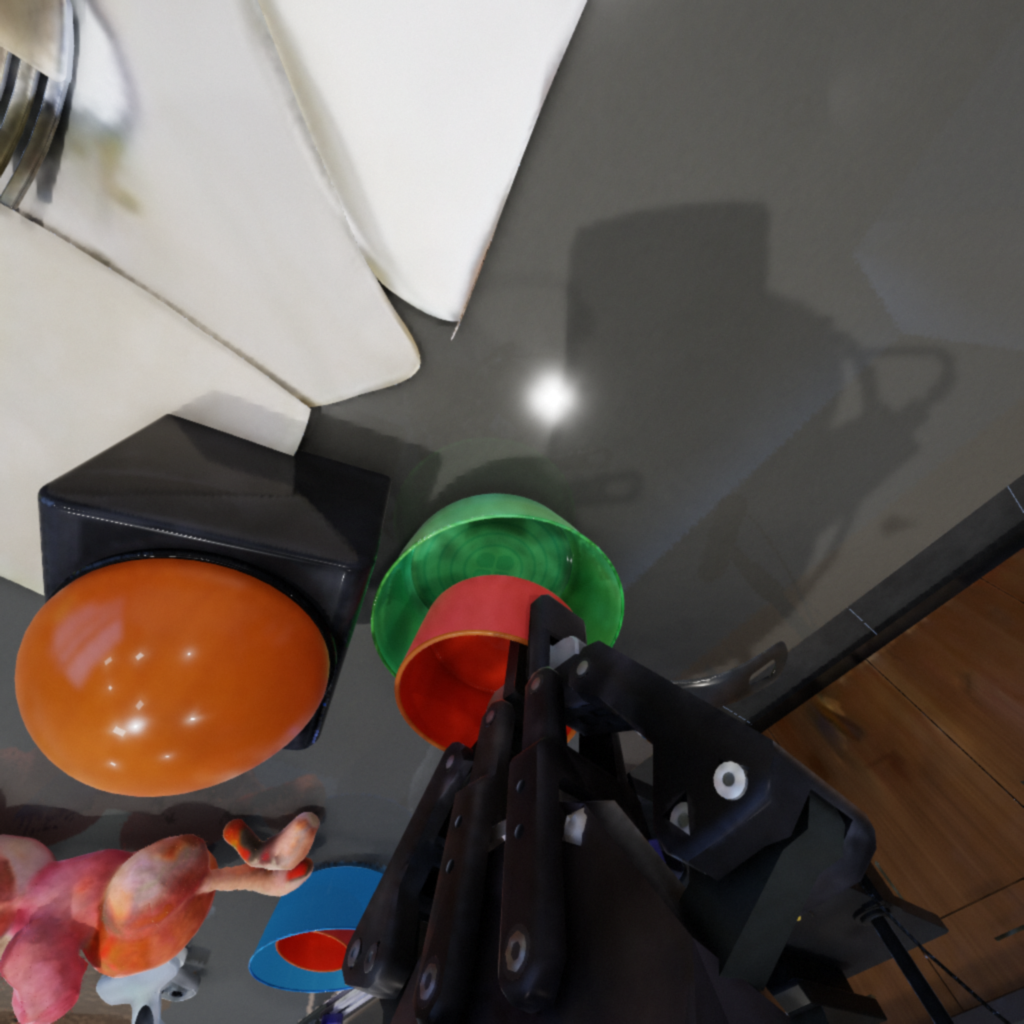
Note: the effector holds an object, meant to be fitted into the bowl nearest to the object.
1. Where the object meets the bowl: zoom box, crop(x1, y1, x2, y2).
crop(270, 340, 730, 800)
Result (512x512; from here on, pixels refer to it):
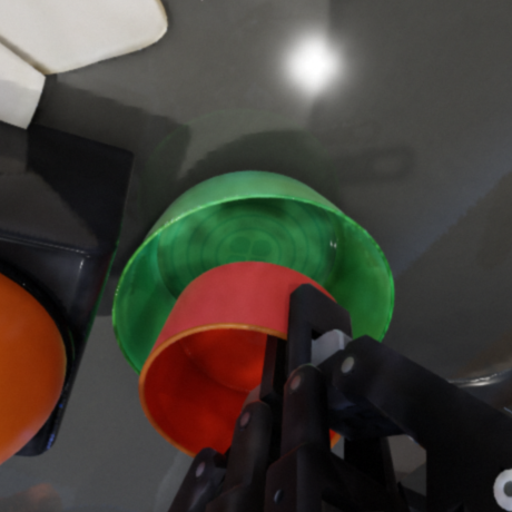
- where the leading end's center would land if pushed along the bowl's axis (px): (260, 309)
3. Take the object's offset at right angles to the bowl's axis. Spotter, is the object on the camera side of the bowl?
Yes
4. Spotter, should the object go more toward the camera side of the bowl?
No
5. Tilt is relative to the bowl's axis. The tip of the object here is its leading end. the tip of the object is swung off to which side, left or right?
right
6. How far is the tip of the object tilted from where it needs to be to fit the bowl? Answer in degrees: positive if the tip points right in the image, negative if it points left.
+15°
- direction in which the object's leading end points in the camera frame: [0.14, -0.48, 0.86]
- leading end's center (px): (263, 328)
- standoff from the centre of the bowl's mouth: 11.3 mm
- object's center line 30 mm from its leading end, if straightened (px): (273, 389)
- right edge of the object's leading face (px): (350, 330)
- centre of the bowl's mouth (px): (258, 317)
